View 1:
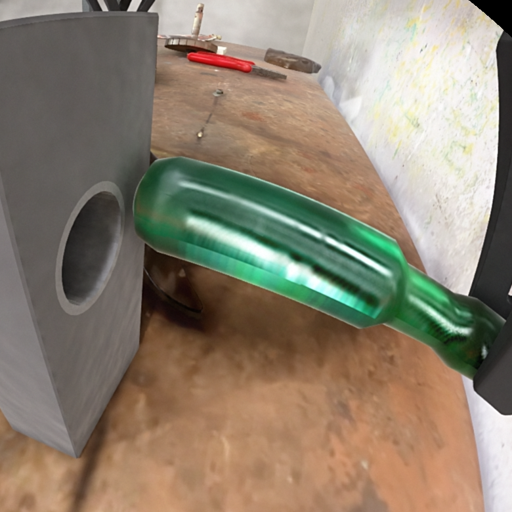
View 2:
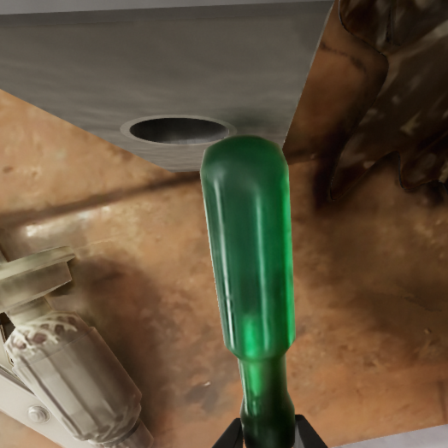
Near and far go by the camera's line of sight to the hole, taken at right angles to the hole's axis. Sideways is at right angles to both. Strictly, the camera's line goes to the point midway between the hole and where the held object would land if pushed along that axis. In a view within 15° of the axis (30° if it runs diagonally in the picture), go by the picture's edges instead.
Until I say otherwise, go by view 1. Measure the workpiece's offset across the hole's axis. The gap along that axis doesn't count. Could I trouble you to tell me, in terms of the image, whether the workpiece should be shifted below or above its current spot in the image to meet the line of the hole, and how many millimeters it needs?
Below, 14.5 mm
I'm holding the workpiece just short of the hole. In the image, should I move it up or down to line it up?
down
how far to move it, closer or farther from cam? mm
closer, 10.1 mm
